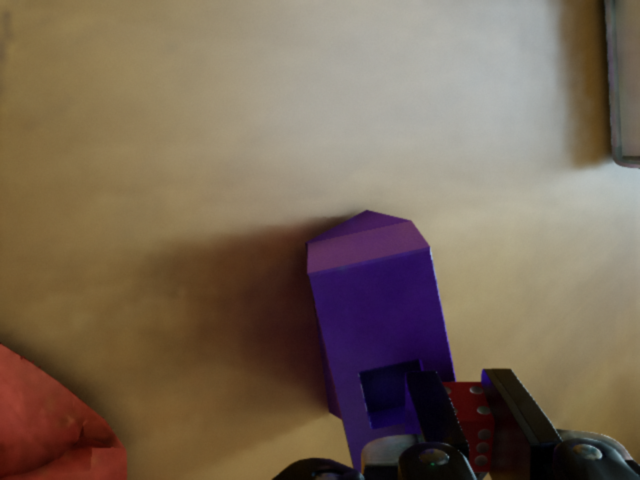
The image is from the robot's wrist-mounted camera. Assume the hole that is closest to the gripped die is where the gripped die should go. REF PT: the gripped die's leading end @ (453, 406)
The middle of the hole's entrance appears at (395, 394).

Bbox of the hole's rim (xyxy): [357, 358, 433, 430]
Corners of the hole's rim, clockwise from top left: (357, 372), (421, 358), (433, 416), (370, 430)
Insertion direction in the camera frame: [-0.01, -0.22, 0.98]
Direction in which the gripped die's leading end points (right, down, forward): [-0.02, -0.41, 0.91]
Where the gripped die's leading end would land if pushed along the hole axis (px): (450, 399)
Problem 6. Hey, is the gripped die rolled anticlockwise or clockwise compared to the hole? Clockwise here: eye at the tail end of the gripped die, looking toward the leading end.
Clockwise
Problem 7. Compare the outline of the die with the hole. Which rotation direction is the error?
Clockwise
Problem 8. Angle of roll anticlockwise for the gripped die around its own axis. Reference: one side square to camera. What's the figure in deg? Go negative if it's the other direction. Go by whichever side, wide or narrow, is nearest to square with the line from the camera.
-19
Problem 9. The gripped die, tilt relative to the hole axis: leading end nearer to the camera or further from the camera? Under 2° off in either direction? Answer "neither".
Nearer
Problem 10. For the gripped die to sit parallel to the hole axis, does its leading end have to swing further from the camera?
Yes
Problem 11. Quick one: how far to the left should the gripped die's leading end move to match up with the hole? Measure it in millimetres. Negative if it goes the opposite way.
12.0
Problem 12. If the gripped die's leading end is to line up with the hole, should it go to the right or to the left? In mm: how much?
Left, 12.0 mm
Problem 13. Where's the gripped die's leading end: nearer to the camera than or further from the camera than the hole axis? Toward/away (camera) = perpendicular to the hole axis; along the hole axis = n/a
Further
